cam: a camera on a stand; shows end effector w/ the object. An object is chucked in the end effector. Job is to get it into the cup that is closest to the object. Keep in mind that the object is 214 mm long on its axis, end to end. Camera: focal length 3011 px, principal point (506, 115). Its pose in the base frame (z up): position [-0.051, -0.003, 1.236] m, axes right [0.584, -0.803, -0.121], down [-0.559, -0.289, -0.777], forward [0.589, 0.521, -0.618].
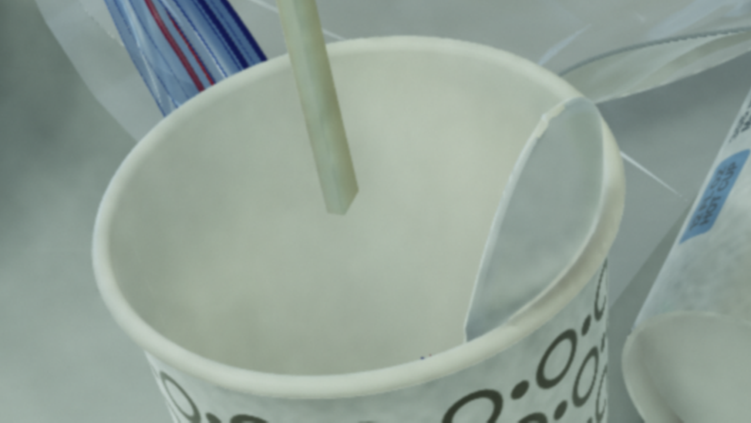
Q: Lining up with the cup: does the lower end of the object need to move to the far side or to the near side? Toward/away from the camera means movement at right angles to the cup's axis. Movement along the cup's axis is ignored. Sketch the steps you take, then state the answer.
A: Leading end at (342, 201), cup at (355, 199)
Gap along the axis ≈ 2.3 mm
Pushed straight in, it lands at (344, 211)
Its miss has a component of 10.1 px to the near side
Scale that way ≈ 3.84 px/mm
Offset = 10.1 / 3.84 = 2.6 mm
Final answer: Far side
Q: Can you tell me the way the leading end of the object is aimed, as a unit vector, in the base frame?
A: [0.02, 0.01, -1.00]
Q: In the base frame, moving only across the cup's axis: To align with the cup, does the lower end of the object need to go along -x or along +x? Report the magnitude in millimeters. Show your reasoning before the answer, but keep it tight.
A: Move right ≈ 2.1 mm, along [0.71, -0.70, 0.00]
Move to the far side ≈ 2.6 mm, along [0.70, 0.71, 0.00]
x: 2.1 × 0.71 + 2.6 × 0.7 = 3.3 mm
Final answer: 3.3 mm +x
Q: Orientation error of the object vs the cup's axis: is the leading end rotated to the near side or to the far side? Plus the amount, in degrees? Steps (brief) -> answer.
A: If it were straight, the object would be seen about 51° from end-on
It's seen about 50° from end-on
Its rear end leans 51 - 50 = 1° to the near side, so its leading end points to the far side
Final answer: 1 degree to the far side
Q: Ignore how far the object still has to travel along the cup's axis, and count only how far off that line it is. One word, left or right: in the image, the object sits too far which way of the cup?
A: left
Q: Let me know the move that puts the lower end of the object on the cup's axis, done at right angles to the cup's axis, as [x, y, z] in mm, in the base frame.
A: [3.3, 0.4, 0.0]
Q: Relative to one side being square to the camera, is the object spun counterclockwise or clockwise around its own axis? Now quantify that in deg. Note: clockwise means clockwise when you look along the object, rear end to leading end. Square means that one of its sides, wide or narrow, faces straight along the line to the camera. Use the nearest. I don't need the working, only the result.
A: 30 degrees clockwise
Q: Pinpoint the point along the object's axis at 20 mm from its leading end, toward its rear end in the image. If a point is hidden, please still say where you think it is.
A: (322, 107)
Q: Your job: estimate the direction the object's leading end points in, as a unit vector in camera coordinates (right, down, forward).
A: [0.12, 0.76, 0.63]
